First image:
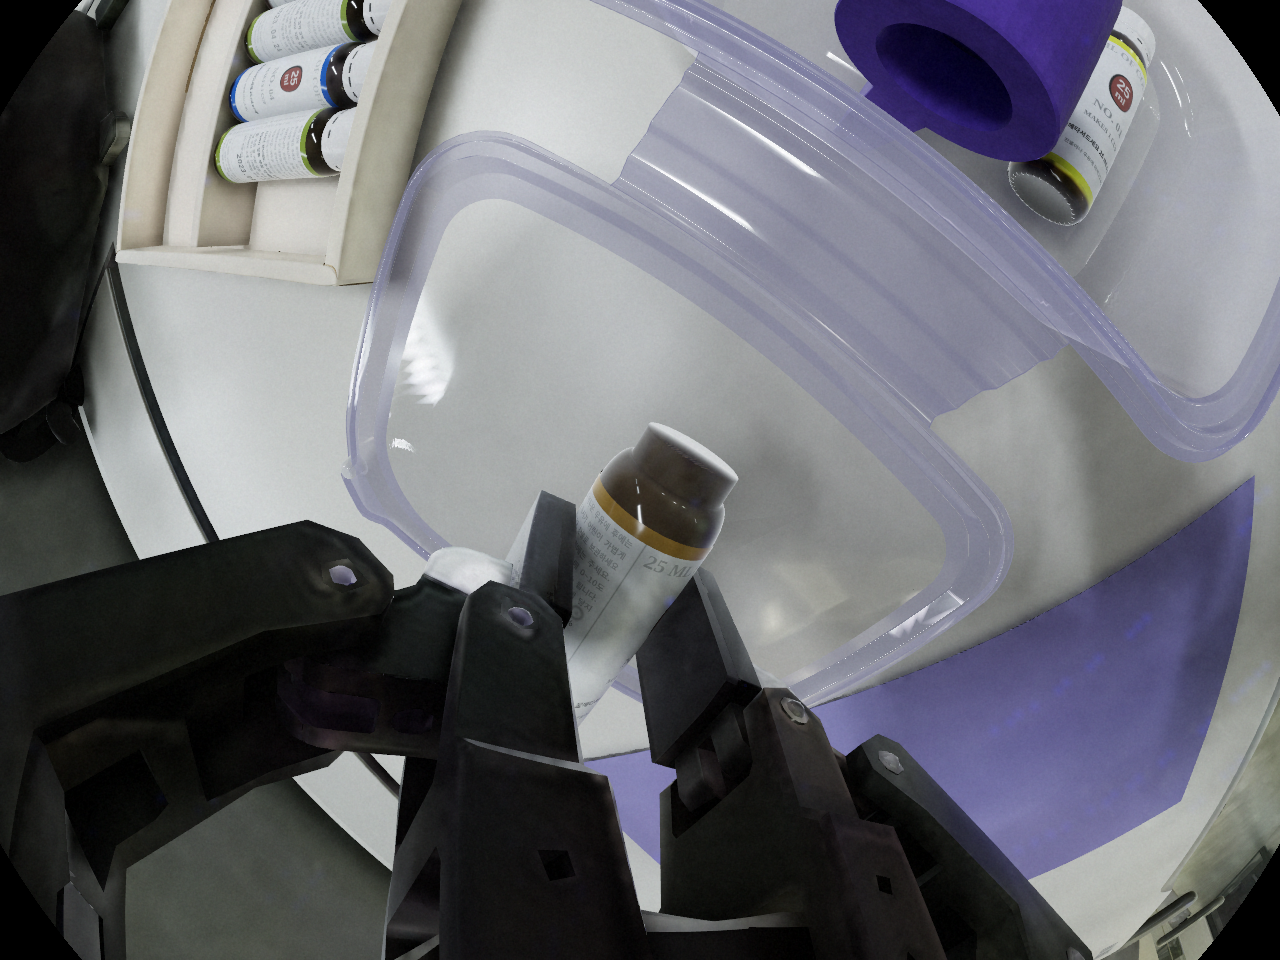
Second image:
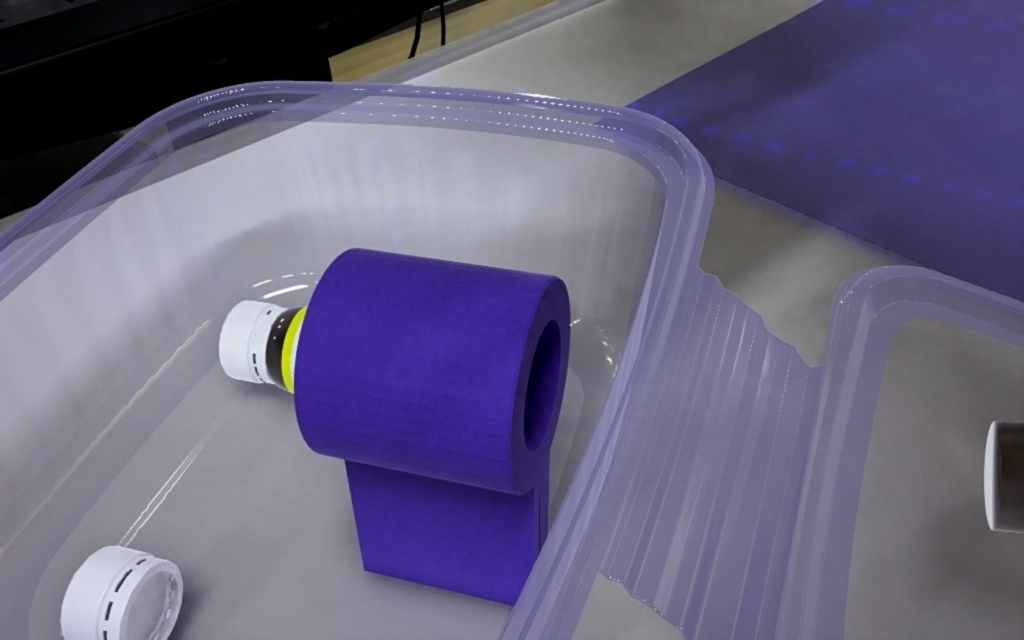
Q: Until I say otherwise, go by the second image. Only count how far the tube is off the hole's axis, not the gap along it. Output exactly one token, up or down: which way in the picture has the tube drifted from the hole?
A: down

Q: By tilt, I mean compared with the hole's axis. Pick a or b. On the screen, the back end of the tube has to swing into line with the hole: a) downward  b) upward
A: a

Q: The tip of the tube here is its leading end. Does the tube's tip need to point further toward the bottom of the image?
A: No

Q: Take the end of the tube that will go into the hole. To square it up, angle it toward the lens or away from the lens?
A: Toward the lens

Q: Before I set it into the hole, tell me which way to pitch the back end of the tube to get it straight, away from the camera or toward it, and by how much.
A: Away from the camera by 3.2°

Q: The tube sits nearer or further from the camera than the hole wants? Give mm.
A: Further, 3 mm.
